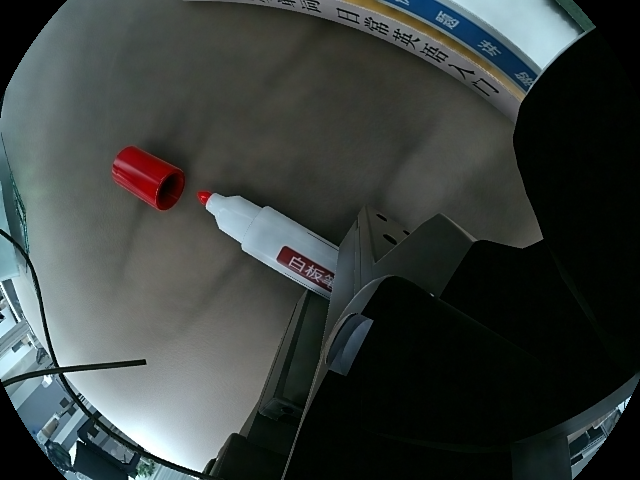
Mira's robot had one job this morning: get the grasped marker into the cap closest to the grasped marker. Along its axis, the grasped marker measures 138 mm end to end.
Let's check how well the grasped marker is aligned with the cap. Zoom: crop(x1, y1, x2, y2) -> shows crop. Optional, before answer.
crop(140, 130, 300, 290)
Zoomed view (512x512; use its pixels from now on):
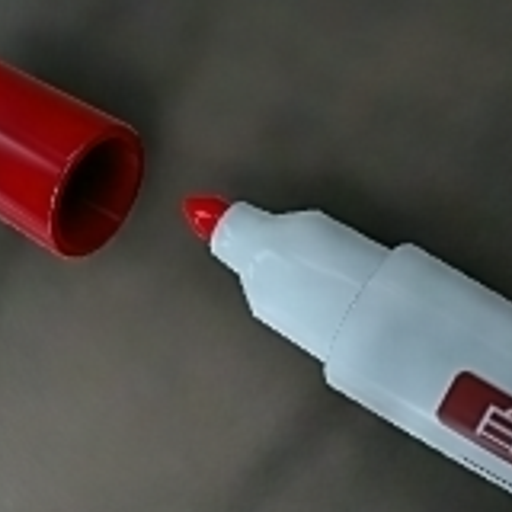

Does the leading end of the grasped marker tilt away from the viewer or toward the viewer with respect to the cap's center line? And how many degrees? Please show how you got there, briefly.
If it were straight, the grasped marker would be seen about 62° from end-on
It's seen about 62° from end-on
Its rear end leans 62 - 62 = 0°
Final answer: 0°

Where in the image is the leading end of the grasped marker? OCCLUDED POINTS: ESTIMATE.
(188, 202)

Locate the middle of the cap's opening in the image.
(99, 193)

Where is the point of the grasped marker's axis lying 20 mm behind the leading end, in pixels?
(334, 292)

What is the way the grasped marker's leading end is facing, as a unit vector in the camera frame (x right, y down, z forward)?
[-0.86, -0.50, -0.05]

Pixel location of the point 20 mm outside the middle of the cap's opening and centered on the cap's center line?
(233, 267)

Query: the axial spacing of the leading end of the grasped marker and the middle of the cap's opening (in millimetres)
11.4

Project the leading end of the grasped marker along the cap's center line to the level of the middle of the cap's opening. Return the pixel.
(115, 164)
